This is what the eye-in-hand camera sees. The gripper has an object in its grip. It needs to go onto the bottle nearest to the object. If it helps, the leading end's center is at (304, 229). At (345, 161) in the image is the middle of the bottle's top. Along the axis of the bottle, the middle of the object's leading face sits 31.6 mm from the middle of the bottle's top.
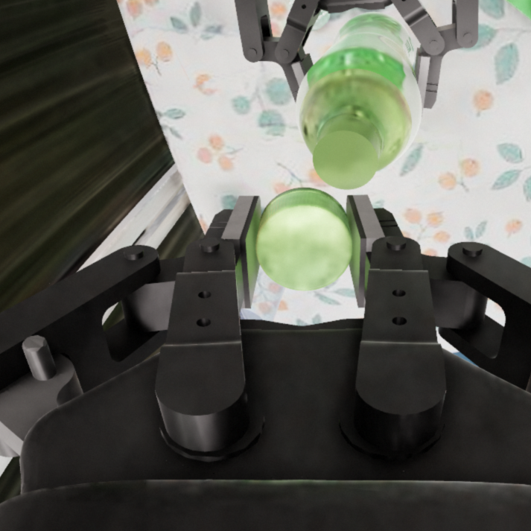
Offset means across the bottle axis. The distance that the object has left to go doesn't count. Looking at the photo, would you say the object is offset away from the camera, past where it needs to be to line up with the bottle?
Yes
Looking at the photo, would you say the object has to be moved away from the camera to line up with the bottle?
No
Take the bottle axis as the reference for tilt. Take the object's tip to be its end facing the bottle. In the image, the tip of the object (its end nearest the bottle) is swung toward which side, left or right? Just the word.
left
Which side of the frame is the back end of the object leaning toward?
Right
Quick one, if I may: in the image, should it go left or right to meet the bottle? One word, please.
right
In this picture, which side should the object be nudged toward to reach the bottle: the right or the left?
It should be nudged toward the right.
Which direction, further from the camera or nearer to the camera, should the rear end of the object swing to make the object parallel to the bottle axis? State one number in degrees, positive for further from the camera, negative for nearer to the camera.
15
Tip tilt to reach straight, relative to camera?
15° toward the camera.
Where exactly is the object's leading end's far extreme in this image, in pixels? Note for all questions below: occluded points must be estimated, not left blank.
(293, 268)
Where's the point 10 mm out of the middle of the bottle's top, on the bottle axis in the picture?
(341, 173)
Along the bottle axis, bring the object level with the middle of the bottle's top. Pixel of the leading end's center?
(320, 185)
